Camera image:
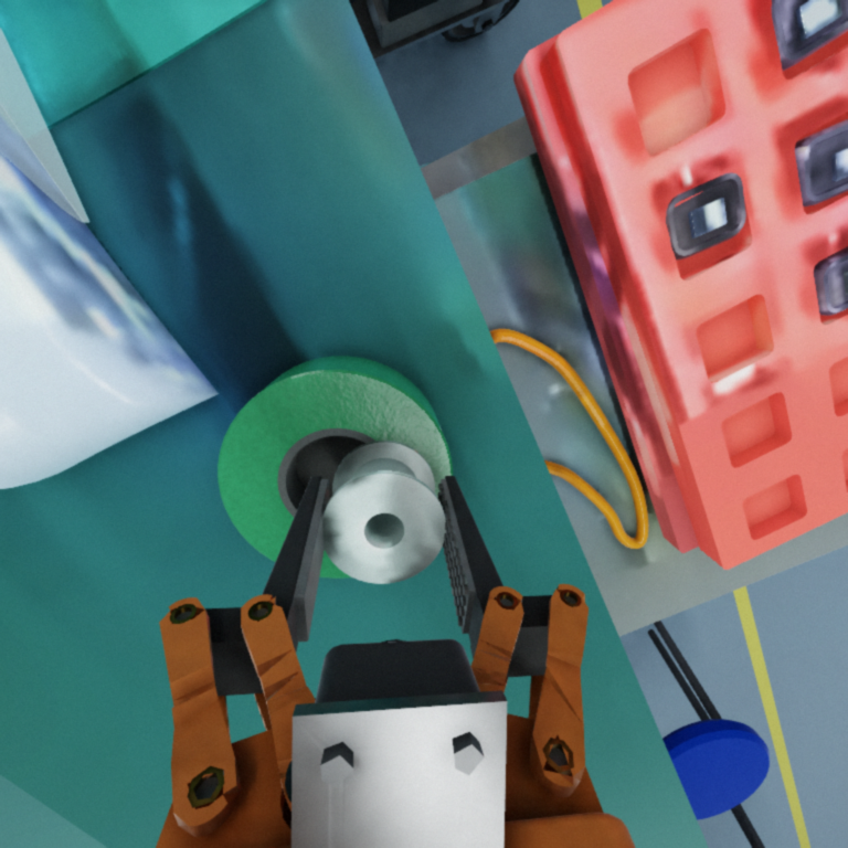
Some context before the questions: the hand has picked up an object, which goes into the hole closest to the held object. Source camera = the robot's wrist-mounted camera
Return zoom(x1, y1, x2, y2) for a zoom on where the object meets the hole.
zoom(220, 320, 580, 680)
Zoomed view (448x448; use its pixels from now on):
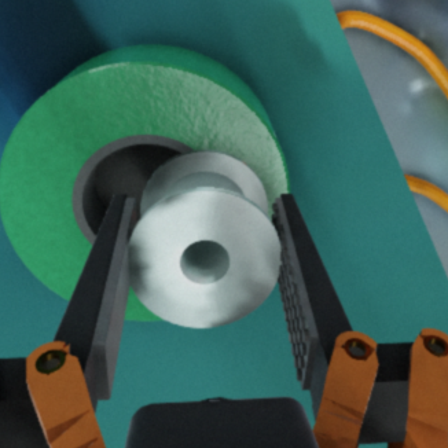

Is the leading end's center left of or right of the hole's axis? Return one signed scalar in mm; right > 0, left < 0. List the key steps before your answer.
Leading end at [204, 208], hole at [148, 204]
Gap along the axis ≈ 3.0 mm
Pushed straight in, it lands at [204, 204]
Its miss has a component of 56.1 px right
Scale that way ≈ 2.52 px/mm
Offset = 56.1 / 2.52 = 22.3 mm
=> +22.3

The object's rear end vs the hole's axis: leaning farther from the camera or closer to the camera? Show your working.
If it were straight, the object would be seen about 28° from end-on
It's seen about 26° from end-on
Its rear end leans 28 - 26 = 2° closer to the camera, so its leading end points farther from the camera
=> Closer
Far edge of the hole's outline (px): [143, 259]
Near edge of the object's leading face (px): [212, 149]
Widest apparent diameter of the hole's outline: 131 px
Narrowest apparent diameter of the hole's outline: 115 px
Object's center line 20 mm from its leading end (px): [204, 232]
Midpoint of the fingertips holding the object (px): [204, 215]
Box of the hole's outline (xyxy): [82, 144, 212, 259]
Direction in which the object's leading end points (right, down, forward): [-0.10, -0.28, 0.95]
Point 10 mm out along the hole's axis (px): [145, 216]
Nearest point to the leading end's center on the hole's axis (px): [147, 207]
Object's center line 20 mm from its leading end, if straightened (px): [204, 234]
